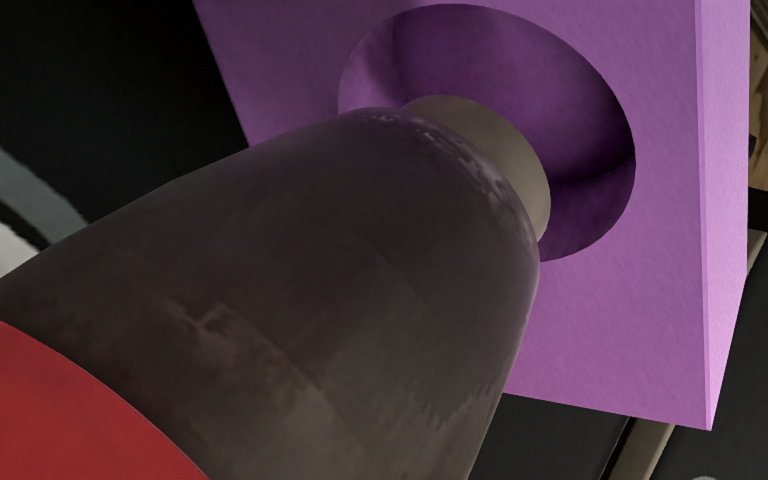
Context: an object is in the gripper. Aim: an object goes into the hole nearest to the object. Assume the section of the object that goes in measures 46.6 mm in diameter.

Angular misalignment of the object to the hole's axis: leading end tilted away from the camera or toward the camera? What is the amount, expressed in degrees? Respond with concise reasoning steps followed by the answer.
If it were straight, the object would be seen about 44° from end-on
It's seen about 43° from end-on
Its tail end leans 44 - 43 = 1° toward the camera, so its leading end points away from the camera
Final answer: Away, 1 deg
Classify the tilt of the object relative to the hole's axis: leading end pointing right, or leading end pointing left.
Right
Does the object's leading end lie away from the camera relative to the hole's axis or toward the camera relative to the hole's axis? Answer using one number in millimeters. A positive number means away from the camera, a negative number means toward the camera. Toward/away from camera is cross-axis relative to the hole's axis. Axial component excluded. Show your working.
Leading end at [465, 179], hole at [478, 146]
Gap along the axis ≈ 5.1 mm
Pushed straight in, it lands at [475, 161]
Its miss has a component of 14.1 px away from the camera
Scale that way ≈ 4.4 px/mm
Offset = 14.1 / 4.4 = 3.2 mm
Final answer: 3.2
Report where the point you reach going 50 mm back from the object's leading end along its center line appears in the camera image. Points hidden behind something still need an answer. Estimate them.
[282, 365]
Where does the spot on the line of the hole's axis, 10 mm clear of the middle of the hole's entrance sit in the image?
[457, 182]
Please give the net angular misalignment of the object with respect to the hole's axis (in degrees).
10 deg
